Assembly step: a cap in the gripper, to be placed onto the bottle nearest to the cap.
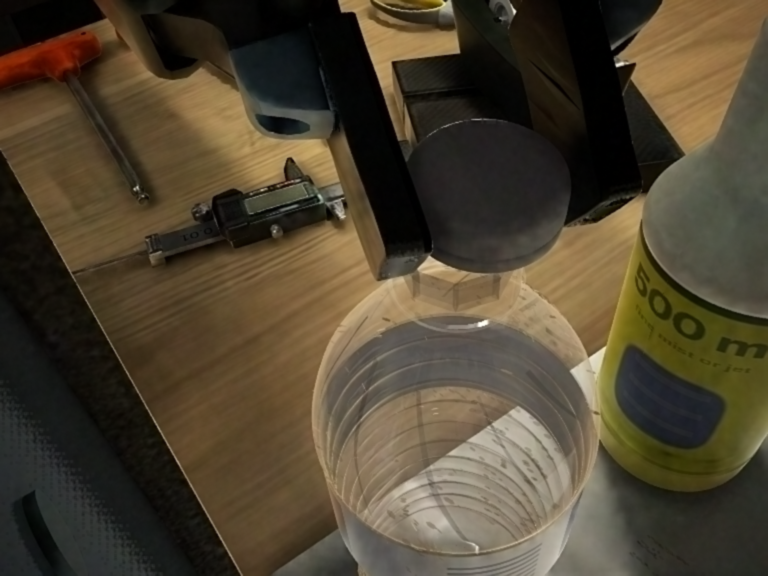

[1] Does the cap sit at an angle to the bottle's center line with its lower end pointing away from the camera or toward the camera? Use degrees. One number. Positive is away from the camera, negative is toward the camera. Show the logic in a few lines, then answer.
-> If it were straight, the cap would be seen about 48° from end-on
It's seen about 42° from end-on
Its top leans 48 - 42 = 6° toward the camera, so its lower end points away from the camera
Answer: +6
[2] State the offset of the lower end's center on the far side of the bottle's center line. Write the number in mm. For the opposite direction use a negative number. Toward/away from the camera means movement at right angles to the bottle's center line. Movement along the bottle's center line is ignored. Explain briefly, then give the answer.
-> Lower end at (482, 211), bottle at (456, 245)
Gap along the axis ≈ 10.0 mm
Pushed straight on, it lands at (480, 253)
Its miss has a component of 7.9 px toward the camera
Scale that way ≈ 4.02 px/mm
Offset = 7.9 / 4.02 = 2.0 mm
Answer: -2.0
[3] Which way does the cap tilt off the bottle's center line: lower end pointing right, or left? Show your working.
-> Lower end at (482, 211)
10 mm back along its center line: (488, 168)
If it were straight, that would be at (485, 163)
The difference has a component of 3.0 px right
At about 6.54 px/mm, that's 3.0 / 6.54 = 0.5 mm
Its top leans asin(0.5 / 10) = 3° that way, so its lower end points left
Answer: left
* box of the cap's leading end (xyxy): [402, 155, 563, 275]
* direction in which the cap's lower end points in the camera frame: [0.03, 0.58, 0.81]
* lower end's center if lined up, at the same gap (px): (457, 203)
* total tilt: 6 degrees
